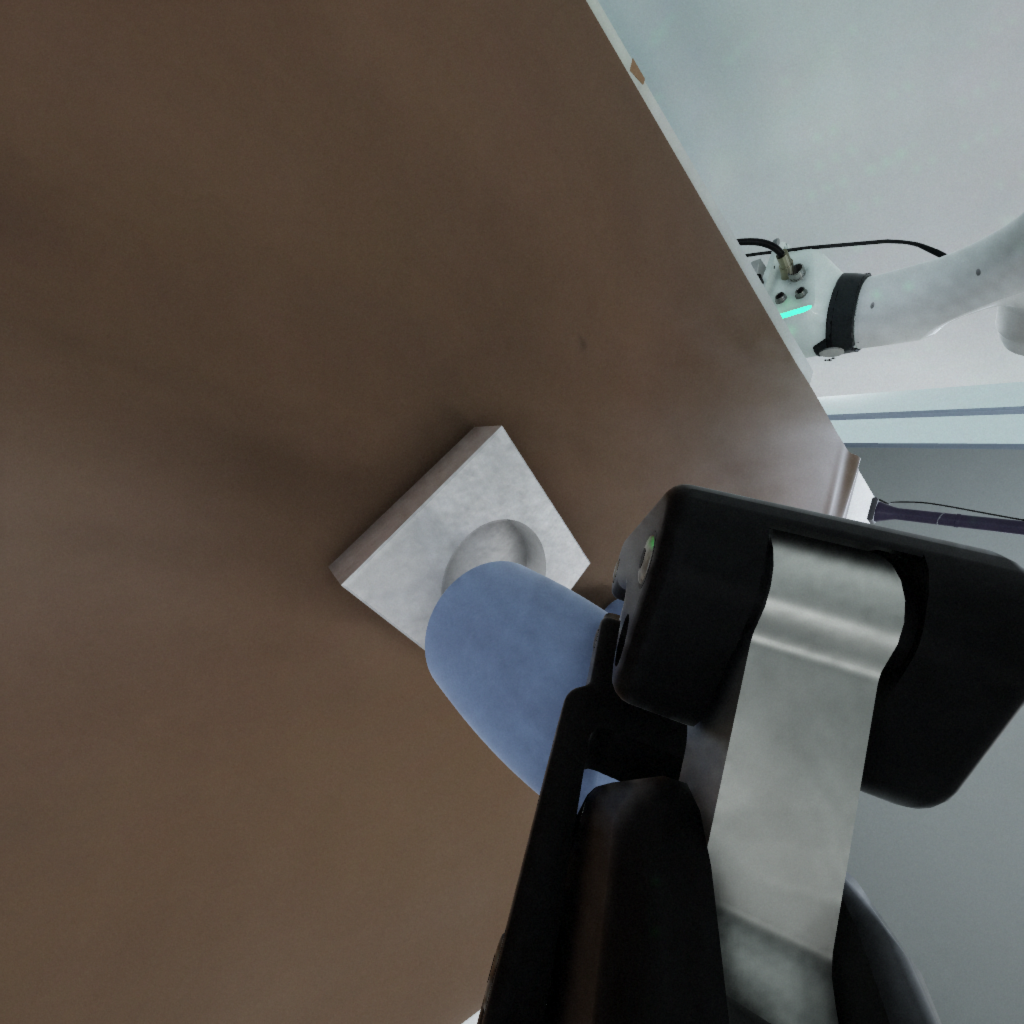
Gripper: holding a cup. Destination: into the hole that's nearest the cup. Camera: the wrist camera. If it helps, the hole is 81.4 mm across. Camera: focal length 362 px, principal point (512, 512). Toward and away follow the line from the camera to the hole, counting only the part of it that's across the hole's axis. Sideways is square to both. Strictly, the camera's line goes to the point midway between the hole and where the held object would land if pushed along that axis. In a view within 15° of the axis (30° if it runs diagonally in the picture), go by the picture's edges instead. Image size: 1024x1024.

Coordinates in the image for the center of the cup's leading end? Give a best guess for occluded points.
(493, 630)
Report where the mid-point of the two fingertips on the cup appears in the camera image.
(608, 712)
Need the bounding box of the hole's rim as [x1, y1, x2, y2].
[441, 519, 545, 641]
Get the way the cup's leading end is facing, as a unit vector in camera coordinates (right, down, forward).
[-0.51, -0.09, 0.86]
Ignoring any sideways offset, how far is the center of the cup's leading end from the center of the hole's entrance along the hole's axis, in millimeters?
30 mm
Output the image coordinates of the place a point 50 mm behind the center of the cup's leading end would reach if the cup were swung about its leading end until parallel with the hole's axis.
(556, 677)
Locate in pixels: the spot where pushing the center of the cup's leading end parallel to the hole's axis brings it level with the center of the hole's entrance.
(466, 610)
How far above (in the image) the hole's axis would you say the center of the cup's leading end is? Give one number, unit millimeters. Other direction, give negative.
-26
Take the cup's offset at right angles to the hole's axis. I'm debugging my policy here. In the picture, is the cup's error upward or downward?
Downward
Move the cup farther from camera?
Yes
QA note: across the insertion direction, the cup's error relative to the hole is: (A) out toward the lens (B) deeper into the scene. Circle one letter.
A
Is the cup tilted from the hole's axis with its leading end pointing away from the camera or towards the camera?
away
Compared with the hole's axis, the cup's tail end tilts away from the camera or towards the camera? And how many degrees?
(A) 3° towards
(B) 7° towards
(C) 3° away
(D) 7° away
B
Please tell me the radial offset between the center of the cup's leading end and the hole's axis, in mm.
28 mm
